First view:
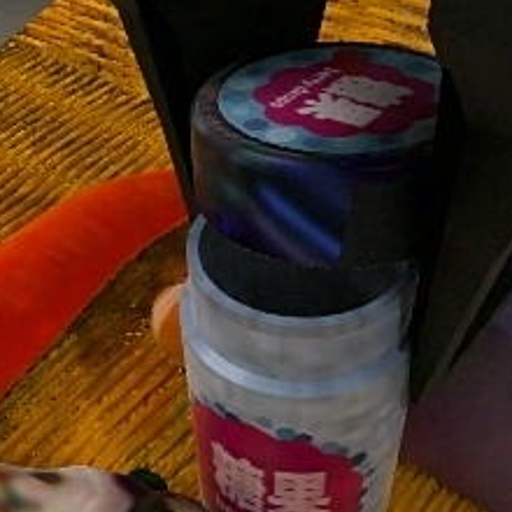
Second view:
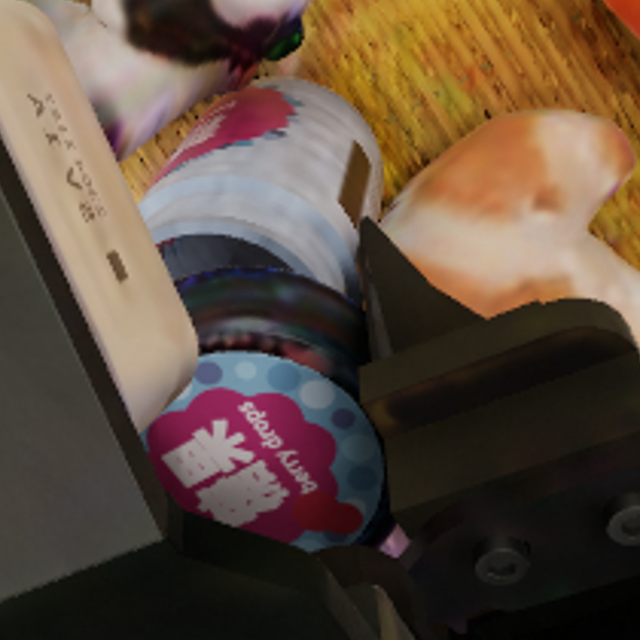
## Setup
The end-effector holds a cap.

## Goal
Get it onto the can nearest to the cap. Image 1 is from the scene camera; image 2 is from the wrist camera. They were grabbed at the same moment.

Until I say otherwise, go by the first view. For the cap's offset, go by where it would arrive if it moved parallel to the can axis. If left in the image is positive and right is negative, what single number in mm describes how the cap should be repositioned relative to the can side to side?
+5 mm

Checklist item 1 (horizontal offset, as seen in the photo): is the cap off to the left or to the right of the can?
Right

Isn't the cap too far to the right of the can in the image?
Yes

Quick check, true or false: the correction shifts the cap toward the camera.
True

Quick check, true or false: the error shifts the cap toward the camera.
False

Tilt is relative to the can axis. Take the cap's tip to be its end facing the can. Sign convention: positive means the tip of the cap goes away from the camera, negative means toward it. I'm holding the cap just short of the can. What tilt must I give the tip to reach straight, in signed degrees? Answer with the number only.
6
